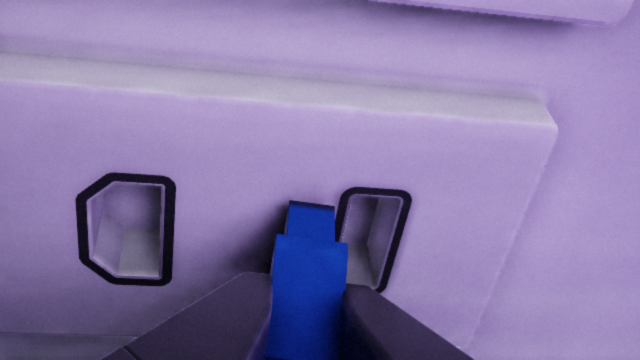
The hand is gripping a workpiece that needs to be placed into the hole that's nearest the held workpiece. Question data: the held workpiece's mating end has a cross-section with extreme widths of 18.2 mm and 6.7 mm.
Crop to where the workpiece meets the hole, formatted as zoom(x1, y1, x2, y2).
zoom(140, 70, 430, 360)
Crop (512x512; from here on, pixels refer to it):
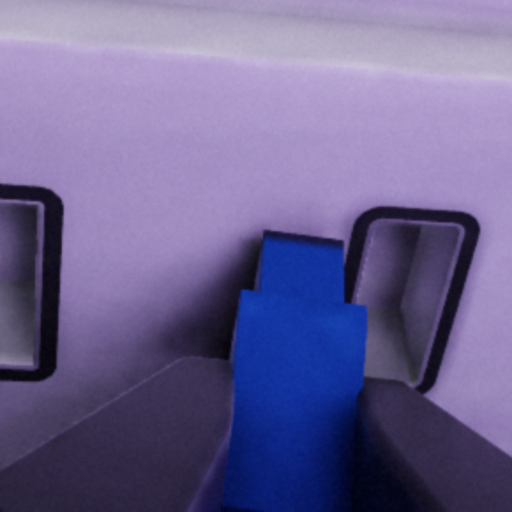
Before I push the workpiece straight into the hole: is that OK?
Not yet. Swing the workpiece's tail end 5.6° to the right and 2.6° further from the camera, pivoting on its leading end. Shift the workpiece 9.6 mm to the right and 3.9 mm further from the camera. Then slide it straight in.
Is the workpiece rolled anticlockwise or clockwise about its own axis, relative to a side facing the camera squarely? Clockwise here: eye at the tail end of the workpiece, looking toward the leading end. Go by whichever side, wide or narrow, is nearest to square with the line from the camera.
Clockwise
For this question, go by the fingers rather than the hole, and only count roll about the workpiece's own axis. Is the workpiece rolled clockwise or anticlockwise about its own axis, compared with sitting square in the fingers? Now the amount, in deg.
Clockwise, 1.3°
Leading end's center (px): (287, 316)
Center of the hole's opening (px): (396, 308)
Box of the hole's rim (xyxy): [337, 222, 461, 385]
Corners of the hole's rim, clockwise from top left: (375, 222), (461, 228), (415, 385), (337, 382)
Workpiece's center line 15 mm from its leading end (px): (281, 445)
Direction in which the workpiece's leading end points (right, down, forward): [0.01, -0.59, 0.81]
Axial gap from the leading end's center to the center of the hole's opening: 2.9 mm
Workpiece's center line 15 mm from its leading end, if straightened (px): (301, 449)
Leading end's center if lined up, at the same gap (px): (401, 331)
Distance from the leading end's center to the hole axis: 10.4 mm
